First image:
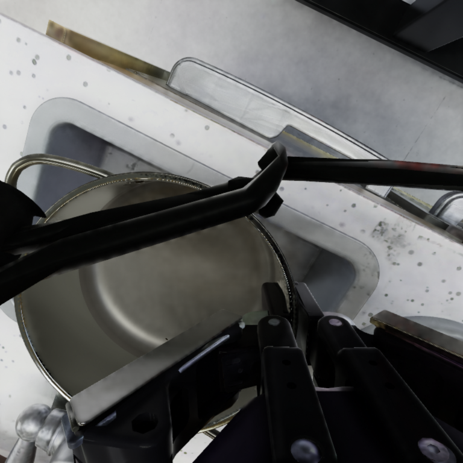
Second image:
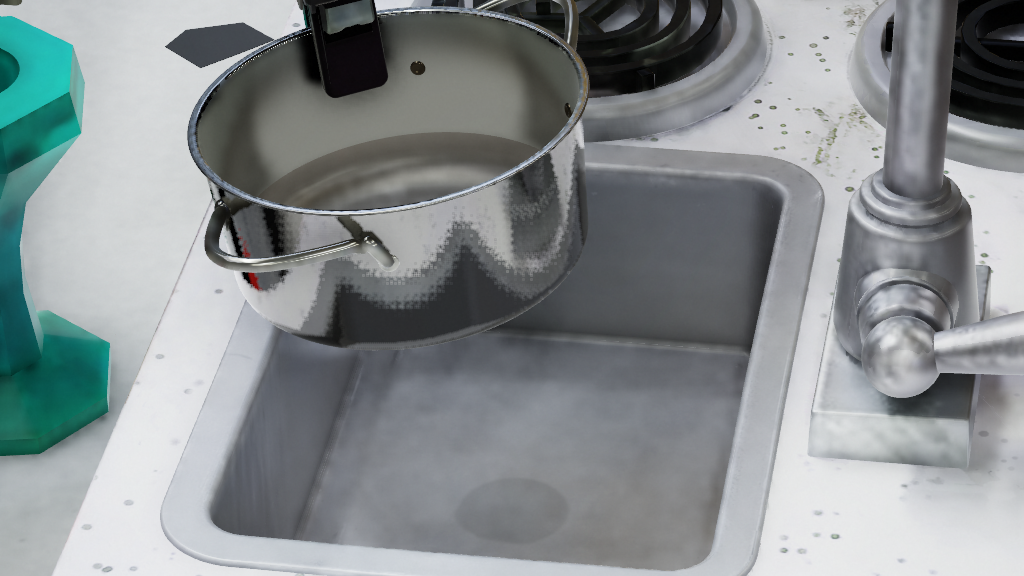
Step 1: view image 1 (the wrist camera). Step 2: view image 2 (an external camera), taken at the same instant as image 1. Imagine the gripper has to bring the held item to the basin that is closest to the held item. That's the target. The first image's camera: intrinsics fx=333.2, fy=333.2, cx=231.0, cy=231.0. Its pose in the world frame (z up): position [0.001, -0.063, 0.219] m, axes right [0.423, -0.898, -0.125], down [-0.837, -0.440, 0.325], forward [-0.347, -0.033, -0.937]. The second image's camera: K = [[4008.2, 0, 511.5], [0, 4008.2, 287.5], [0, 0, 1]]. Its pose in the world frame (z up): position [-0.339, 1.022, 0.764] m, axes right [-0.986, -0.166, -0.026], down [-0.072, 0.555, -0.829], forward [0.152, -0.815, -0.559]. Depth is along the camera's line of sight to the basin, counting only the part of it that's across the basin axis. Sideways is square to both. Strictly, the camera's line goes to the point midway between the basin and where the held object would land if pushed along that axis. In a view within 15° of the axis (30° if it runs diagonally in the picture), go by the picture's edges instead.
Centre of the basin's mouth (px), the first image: x=168, y=287
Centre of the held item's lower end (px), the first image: x=181, y=270
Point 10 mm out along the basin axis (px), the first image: x=163, y=294
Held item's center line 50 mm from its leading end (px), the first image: x=158, y=306
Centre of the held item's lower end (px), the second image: x=414, y=264
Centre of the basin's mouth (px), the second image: x=511, y=343
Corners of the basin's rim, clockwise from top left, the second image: x=342, y=147, x=790, y=177, x=709, y=574, x=195, y=531
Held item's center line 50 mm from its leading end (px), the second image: x=392, y=134
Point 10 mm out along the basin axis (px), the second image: x=510, y=318
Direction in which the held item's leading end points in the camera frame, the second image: [0.13, 0.83, 0.54]
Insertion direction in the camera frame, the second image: [0.03, 0.83, 0.56]
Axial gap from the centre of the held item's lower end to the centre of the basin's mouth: 25.3 mm
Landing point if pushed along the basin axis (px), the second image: x=417, y=327
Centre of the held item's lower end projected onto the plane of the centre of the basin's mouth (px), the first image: x=191, y=254
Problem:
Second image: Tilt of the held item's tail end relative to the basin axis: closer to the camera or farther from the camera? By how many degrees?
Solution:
Farther, 1.5 deg
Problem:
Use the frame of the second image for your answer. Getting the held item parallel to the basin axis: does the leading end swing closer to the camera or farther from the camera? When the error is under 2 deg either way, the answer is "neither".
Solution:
neither
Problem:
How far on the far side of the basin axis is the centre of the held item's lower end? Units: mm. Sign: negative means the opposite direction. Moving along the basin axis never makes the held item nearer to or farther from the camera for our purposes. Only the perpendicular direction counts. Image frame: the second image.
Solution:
+11.5
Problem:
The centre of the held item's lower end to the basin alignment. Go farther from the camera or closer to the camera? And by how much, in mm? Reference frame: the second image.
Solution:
Closer, 11.5 mm
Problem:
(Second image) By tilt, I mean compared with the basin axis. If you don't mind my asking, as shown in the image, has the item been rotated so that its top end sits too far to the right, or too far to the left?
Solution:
Its top end sits 6.0° too far to the left.
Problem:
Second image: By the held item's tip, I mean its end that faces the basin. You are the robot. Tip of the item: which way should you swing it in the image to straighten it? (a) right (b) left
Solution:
b
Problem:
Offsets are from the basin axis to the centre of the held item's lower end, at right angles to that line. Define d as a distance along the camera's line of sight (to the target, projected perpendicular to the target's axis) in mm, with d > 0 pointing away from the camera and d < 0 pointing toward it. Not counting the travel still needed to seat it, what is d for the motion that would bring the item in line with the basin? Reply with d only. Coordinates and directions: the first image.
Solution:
32.8
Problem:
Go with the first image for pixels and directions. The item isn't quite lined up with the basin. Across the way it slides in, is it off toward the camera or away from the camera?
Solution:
toward
